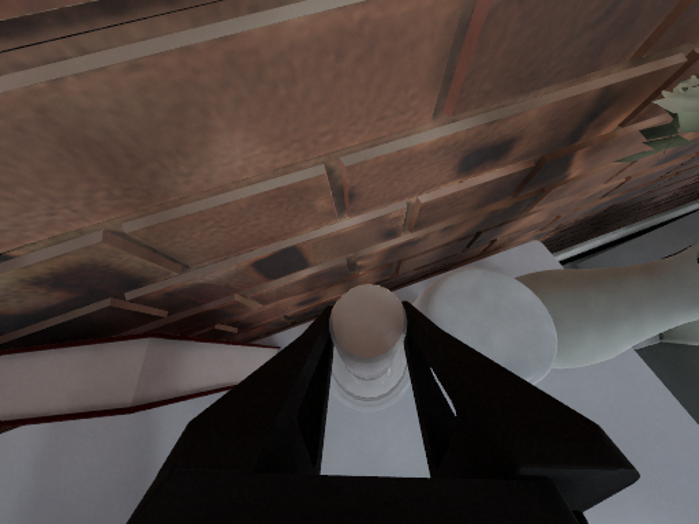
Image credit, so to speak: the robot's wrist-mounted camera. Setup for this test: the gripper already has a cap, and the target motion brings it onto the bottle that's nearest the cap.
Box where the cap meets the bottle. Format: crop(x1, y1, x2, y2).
crop(320, 270, 460, 410)
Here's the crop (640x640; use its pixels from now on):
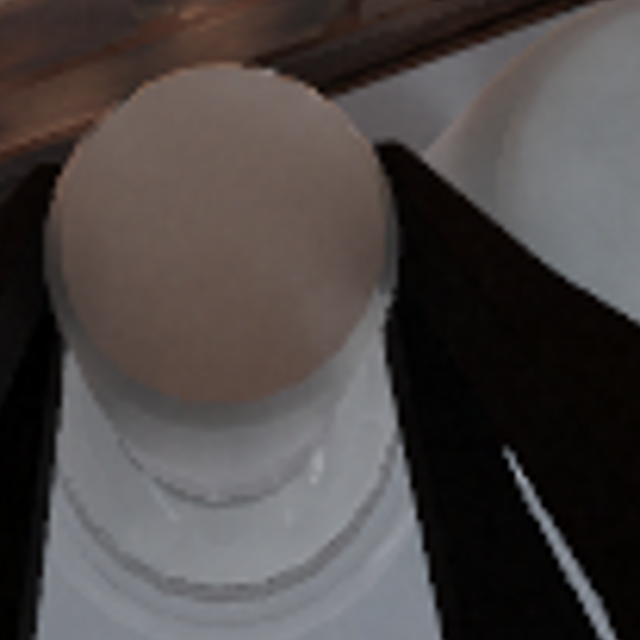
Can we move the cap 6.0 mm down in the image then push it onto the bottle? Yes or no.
No. Swing the cap's tail end 10.0 degrees down in the image, pivoting on its leading end. Then make that move, and guide it straight on.
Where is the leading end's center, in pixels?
(217, 303)
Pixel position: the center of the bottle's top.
(218, 358)
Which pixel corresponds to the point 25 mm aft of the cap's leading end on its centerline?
(219, 236)
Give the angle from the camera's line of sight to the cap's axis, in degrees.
14.8 degrees
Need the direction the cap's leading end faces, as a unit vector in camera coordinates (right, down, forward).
[0.06, 0.56, 0.82]
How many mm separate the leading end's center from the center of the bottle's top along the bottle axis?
Unclear when looking along the axis: roughly 1 to 15 mm. A look from the side would help.
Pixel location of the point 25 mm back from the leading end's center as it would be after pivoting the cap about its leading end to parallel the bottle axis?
(217, 280)
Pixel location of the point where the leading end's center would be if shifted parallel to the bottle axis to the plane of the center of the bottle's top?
(217, 308)
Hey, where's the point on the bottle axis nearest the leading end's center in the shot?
(218, 355)
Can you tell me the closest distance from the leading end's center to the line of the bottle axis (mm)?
6.0 mm
